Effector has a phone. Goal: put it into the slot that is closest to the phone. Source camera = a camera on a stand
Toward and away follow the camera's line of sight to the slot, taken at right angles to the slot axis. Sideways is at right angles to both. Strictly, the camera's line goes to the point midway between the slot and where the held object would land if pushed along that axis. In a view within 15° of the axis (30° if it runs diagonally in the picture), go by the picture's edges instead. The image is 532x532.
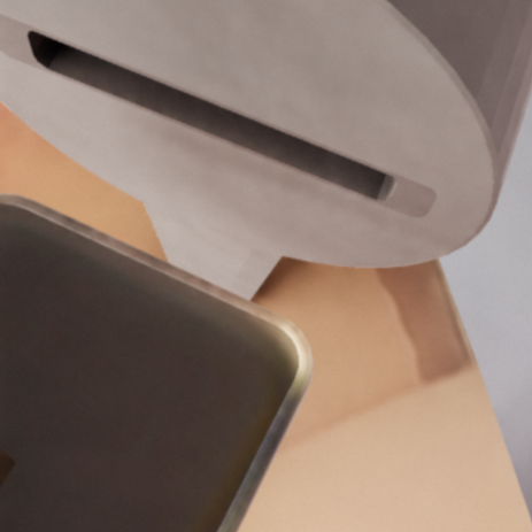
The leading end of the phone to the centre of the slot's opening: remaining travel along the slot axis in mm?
31.4 mm

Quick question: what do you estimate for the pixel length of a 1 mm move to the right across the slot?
4.9

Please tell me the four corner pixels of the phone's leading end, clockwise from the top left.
(8, 184), (305, 322), (299, 341), (16, 210)

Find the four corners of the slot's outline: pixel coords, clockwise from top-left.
(25, 27), (398, 178), (386, 204), (36, 64)

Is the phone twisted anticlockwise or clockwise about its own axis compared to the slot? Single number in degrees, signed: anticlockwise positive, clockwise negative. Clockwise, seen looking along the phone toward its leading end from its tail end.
+1

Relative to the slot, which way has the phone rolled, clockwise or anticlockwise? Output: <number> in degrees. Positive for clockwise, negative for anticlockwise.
-1

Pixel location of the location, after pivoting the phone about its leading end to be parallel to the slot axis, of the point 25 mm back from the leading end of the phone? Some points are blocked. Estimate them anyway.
(107, 372)

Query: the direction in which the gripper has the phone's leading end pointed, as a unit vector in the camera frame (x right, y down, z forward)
[0.34, -0.79, 0.51]

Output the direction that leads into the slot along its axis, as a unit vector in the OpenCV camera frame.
[0.28, -0.87, 0.40]

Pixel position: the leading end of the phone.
(159, 265)

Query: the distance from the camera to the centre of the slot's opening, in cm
19.5 cm

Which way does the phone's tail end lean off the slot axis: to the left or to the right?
Left

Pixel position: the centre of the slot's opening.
(216, 121)

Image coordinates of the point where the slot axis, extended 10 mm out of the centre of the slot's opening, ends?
(198, 158)

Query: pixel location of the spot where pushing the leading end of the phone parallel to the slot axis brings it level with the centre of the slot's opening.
(216, 147)

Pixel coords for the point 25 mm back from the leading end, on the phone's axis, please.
(95, 363)

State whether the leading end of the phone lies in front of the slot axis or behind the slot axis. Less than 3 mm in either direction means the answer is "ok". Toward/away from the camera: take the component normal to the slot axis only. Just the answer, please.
Behind

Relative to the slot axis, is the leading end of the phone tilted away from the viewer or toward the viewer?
Away

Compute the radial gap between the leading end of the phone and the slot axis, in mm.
11.6 mm
